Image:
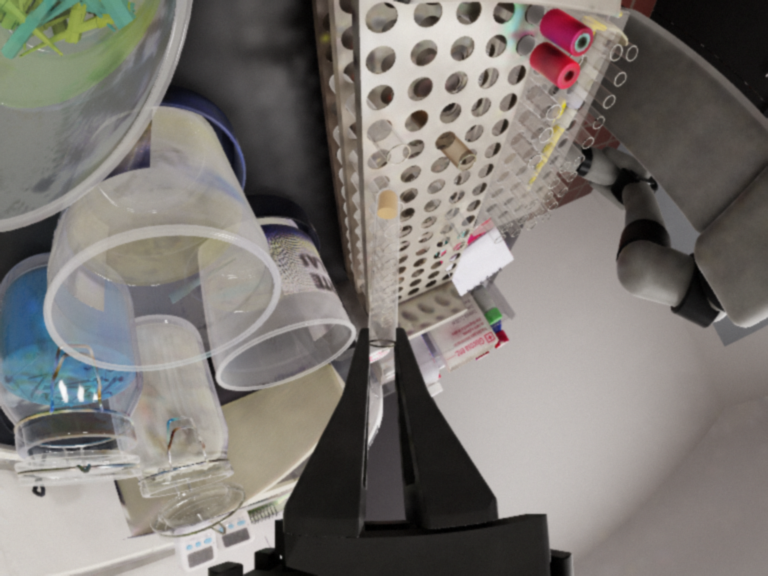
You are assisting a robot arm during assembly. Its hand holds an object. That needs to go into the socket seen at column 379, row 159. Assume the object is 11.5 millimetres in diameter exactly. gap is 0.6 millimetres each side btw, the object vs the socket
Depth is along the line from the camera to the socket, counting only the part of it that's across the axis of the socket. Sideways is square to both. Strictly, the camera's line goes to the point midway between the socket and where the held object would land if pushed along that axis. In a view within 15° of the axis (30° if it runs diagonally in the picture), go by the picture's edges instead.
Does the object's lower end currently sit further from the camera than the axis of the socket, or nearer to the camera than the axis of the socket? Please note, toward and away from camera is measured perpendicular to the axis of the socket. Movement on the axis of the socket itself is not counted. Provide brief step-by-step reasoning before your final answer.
Leading end at (388, 189), socket at (379, 159)
Gap along the axis ≈ 15.3 mm
Pushed straight in, it lands at (374, 170)
Its miss has a component of 6.3 px further from the camera
Scale that way ≈ 1.29 px/mm
Offset = 6.3 / 1.29 = 4.9 mm
Answer: further

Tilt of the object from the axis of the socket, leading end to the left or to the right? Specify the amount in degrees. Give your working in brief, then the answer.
Leading end at (388, 189)
50 mm back along its center line: (384, 285)
If it were straight, that would be at (441, 272)
The difference has a component of 54.3 px to the left
At about 2.4 px/mm, that's 54.3 / 2.4 = 22.6 mm
Its back end leans asin(22.6 / 50) = 27° that way, so its leading end points to the right
Answer: right, 27°

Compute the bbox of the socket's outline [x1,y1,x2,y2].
[367, 149, 390, 169]
